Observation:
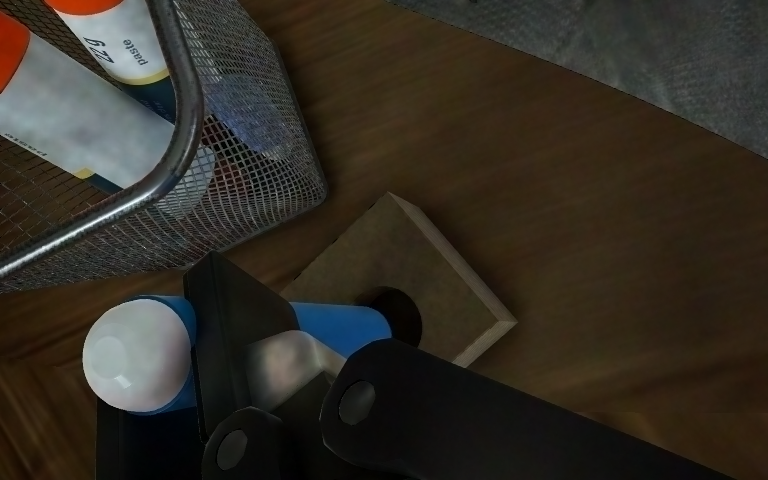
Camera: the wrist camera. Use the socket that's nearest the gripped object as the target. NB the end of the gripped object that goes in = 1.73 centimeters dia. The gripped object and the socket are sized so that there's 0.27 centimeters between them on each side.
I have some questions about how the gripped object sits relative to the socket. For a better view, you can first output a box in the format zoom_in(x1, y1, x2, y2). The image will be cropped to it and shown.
zoom_in(250, 210, 440, 400)
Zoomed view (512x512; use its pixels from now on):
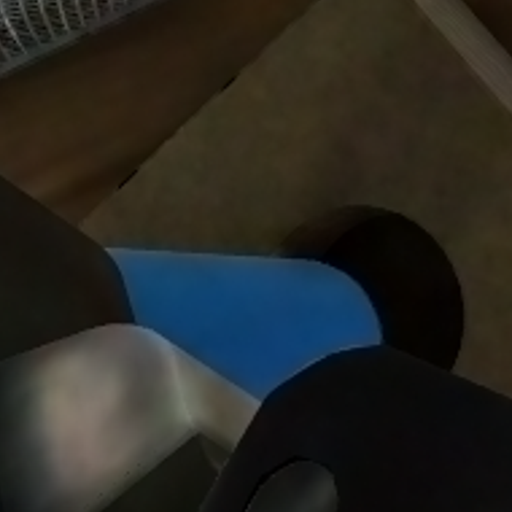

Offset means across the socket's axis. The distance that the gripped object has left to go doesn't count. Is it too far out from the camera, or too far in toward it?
Too far out from the camera, 4.5 mm.

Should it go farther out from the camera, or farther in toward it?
Farther in toward the camera, 4.5 mm.

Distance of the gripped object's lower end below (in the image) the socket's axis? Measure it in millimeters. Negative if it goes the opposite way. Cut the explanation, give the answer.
2.8

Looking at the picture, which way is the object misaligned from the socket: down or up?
Down

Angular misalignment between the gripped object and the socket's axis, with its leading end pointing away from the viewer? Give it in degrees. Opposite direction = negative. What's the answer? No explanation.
0.5
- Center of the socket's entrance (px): x=357, y=316
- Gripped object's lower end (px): x=302, y=344
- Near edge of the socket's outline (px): x=464, y=314
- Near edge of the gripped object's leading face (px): x=383, y=343
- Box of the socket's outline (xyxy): [254, 205, 463, 428]
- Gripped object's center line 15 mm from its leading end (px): x=247, y=348
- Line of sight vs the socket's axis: 19.1°
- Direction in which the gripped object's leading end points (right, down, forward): [0.32, 0.09, 0.94]
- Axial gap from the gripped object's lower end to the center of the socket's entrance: 4.1 mm
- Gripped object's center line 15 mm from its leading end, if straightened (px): x=246, y=346
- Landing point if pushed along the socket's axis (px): x=316, y=344
